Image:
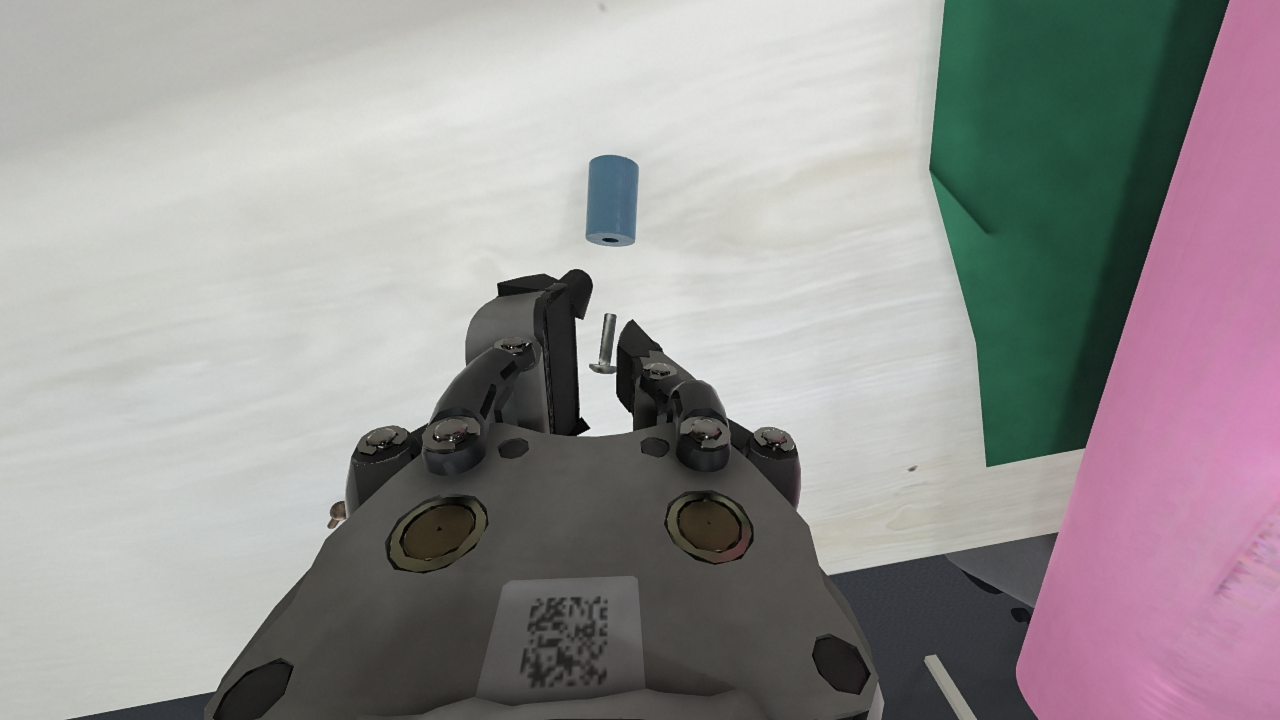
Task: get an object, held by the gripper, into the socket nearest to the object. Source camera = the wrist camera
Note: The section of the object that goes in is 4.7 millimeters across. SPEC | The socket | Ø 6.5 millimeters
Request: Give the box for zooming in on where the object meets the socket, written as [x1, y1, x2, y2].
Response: [500, 170, 740, 410]
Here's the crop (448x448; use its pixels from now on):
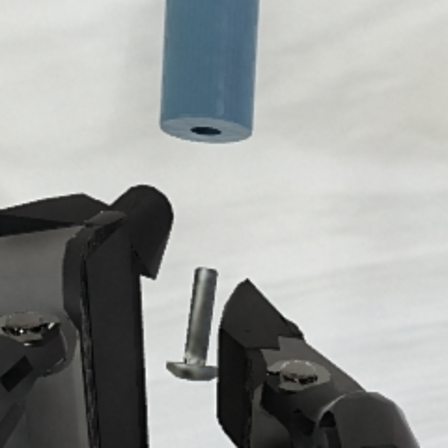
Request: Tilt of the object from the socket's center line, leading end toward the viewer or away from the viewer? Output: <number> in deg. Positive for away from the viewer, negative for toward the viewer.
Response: 0
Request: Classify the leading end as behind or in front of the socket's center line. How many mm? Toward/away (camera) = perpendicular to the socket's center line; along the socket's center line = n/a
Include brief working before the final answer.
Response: Leading end at (206, 268), socket at (206, 131)
Gap along the axis ≈ 28.6 mm
Pushed straight in, it lands at (213, 127)
Its miss has a component of 3.8 px toward the viewer
Scale that way ≈ 1.32 px/mm
Offset = 3.8 / 1.32 = 2.9 mm
Answer: in front, 2.9 mm
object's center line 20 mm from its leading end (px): (194, 365)
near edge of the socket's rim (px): (206, 126)
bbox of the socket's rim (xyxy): [190, 126, 221, 135]
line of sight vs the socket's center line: 75°
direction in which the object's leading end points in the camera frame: [0.13, -0.99, -0.02]
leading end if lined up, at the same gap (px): (199, 269)
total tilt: 4°
